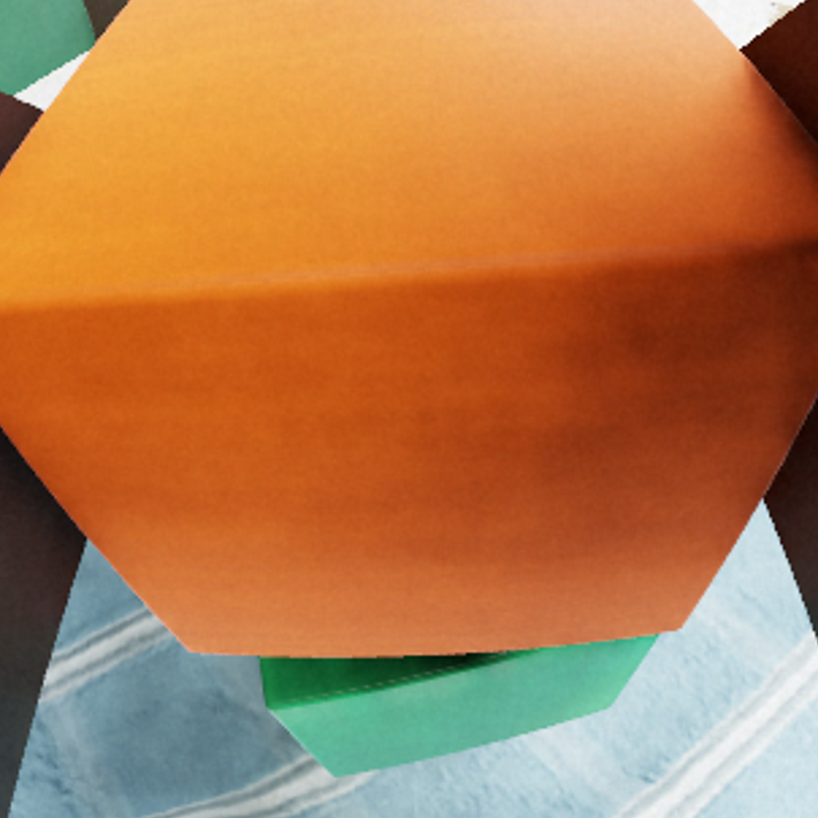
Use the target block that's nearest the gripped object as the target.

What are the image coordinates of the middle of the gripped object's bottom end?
(427,450)
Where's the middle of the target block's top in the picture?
(430,486)
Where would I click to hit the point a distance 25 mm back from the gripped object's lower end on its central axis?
(412,293)
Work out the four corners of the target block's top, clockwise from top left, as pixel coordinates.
(227,382), (547,312), (687,600), (261,711)
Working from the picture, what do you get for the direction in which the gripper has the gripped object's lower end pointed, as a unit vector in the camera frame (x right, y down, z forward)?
[0.10, 0.73, 0.67]
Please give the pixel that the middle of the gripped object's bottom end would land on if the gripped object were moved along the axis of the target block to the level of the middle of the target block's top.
(432,499)
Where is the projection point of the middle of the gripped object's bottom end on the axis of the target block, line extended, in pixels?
(425,436)
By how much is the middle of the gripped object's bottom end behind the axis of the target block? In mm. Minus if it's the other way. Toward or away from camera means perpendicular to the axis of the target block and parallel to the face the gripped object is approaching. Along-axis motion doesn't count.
-2.1
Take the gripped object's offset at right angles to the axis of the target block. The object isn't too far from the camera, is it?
No, it isn't.
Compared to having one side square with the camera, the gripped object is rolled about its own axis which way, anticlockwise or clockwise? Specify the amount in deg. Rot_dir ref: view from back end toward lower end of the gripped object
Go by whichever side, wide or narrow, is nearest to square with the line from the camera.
3° clockwise
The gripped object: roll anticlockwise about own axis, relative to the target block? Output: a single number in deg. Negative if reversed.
-12
